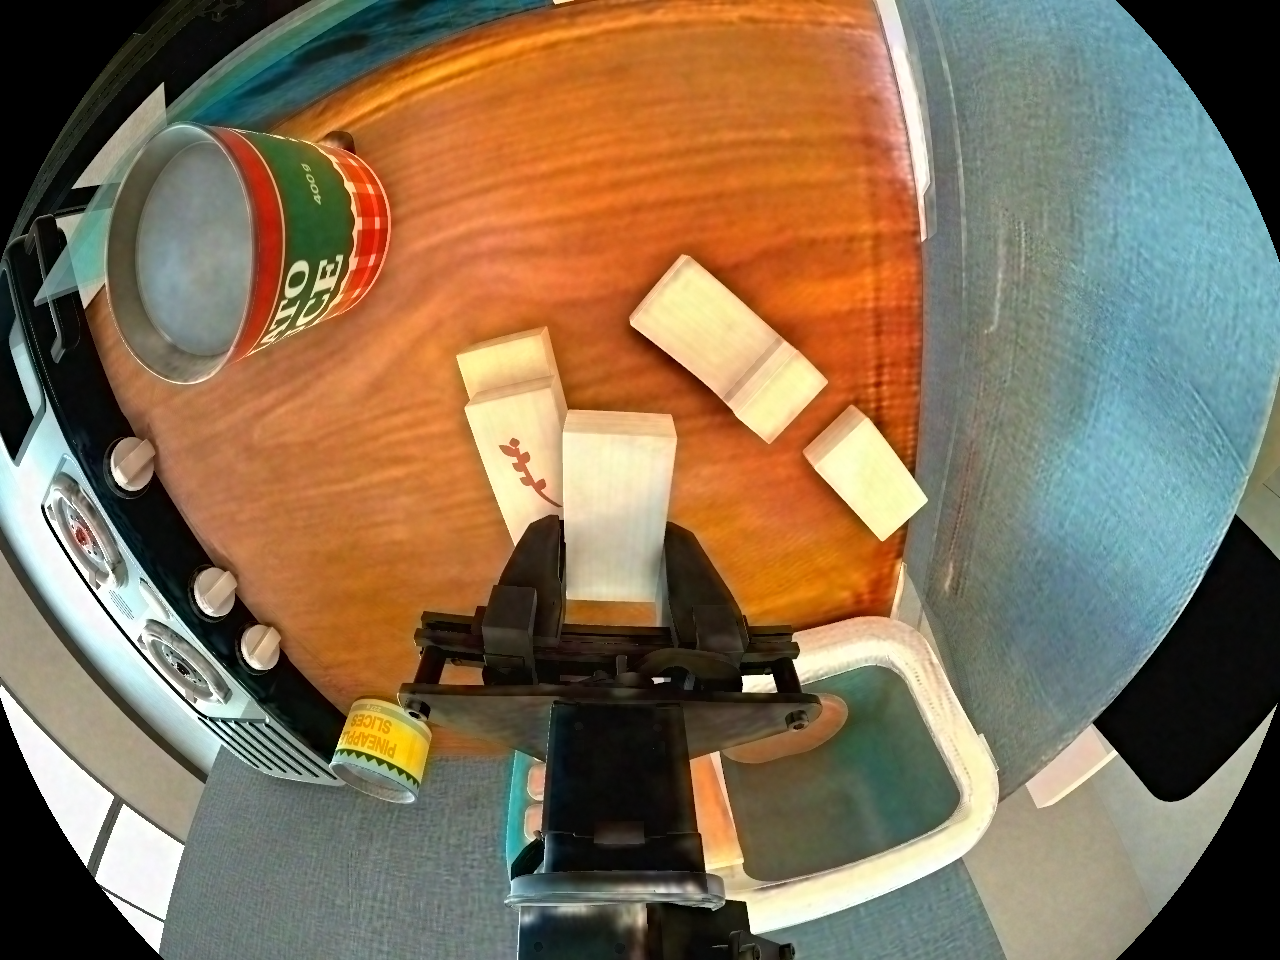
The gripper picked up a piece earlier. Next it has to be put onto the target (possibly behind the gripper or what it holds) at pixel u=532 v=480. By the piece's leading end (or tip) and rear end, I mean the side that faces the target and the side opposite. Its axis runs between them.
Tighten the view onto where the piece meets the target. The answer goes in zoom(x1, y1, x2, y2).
zoom(380, 270, 820, 710)
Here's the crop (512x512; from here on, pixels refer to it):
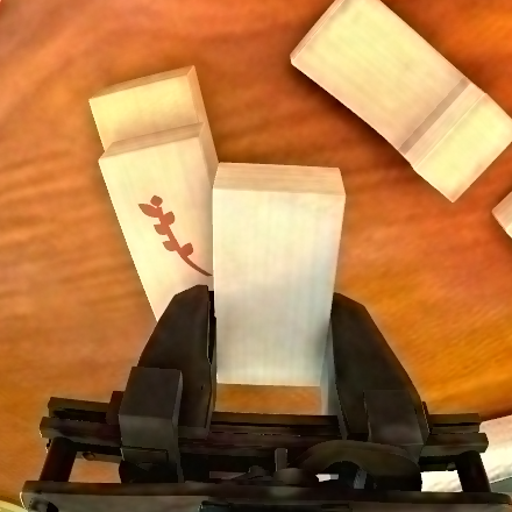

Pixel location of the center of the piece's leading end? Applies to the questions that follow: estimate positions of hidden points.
[273, 268]

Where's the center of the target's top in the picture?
[176, 244]

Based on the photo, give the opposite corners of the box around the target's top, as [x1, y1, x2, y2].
[95, 135, 250, 333]

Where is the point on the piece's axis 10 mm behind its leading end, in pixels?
[273, 290]

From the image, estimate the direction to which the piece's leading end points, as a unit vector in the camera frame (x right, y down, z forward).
[-0.04, -0.53, 0.85]

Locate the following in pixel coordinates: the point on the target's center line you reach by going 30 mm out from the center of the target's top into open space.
[159, 307]

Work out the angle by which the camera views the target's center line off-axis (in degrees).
31°

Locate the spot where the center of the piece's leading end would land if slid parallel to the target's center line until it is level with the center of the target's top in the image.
[273, 246]

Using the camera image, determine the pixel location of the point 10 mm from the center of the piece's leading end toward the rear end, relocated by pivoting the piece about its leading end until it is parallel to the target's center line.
[273, 289]

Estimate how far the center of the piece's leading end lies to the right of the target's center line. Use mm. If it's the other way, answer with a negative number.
+28

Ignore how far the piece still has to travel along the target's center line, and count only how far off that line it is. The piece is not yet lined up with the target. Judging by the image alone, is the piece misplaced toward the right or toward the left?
Toward the right

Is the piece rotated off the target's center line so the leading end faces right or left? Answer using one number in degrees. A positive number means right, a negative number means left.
0

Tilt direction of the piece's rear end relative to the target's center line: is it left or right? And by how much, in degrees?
0°

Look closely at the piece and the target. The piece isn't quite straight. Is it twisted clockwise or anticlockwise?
clockwise

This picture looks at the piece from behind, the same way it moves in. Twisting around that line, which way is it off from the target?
Clockwise.

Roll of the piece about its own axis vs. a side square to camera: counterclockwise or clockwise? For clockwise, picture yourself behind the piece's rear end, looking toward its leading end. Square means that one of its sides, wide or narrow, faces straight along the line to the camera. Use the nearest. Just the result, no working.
Clockwise

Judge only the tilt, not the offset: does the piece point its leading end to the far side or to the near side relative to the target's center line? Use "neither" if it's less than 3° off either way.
neither

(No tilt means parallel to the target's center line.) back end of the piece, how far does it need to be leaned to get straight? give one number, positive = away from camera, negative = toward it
-2°
